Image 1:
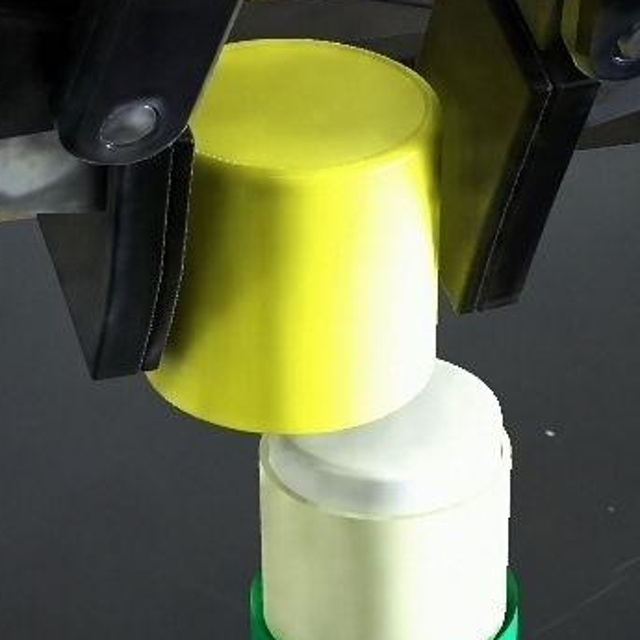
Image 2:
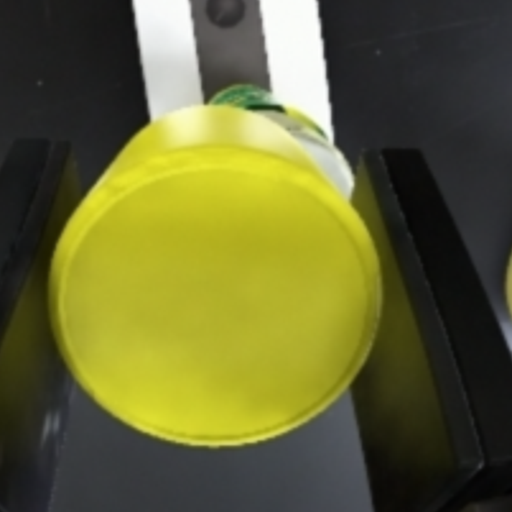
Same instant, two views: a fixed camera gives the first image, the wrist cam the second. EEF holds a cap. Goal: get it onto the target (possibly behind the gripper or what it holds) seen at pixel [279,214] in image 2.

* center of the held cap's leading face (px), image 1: [288, 353]
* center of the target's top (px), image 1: [385, 409]
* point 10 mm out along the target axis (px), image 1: [385, 328]
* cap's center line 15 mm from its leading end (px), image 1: [289, 227]
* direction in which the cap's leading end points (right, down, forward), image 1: [-0.05, 0.83, 0.56]
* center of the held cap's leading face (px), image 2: [213, 216]
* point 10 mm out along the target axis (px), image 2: [287, 235]
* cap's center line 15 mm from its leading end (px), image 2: [214, 258]
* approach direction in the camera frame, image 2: [-0.02, -0.23, 0.97]
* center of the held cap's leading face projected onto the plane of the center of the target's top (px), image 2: [213, 201]
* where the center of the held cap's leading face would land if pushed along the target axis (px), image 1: [289, 418]

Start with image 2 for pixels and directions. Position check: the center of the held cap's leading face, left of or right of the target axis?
left

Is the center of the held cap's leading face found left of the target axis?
yes

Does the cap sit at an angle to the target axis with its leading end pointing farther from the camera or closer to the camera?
closer

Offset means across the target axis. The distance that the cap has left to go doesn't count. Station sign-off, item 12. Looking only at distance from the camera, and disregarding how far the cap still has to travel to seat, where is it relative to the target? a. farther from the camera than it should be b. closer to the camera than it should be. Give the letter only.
b

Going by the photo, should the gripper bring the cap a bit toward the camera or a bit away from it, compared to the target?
A bit away from the camera, 4.1 mm.

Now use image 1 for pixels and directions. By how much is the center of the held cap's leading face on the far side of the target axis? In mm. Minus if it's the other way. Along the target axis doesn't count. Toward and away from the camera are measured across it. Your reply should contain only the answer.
-1.8

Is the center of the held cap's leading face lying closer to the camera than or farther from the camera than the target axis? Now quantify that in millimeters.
1.8 mm closer
